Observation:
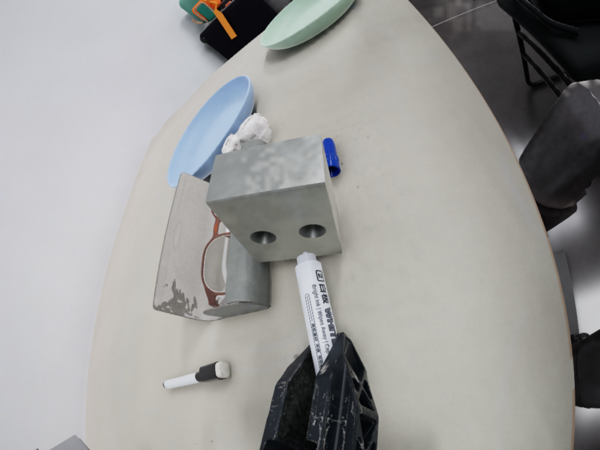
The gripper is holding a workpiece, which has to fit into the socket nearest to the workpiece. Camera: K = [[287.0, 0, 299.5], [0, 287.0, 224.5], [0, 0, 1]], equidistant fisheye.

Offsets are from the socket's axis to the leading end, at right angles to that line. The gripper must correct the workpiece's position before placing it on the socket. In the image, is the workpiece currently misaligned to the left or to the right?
To the left

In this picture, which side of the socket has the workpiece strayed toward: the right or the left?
It has strayed toward the left.

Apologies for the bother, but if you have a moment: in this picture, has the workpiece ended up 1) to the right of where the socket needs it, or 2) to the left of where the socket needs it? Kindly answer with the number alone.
2

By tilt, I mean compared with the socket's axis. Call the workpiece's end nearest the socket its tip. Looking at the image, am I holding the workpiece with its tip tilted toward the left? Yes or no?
Yes
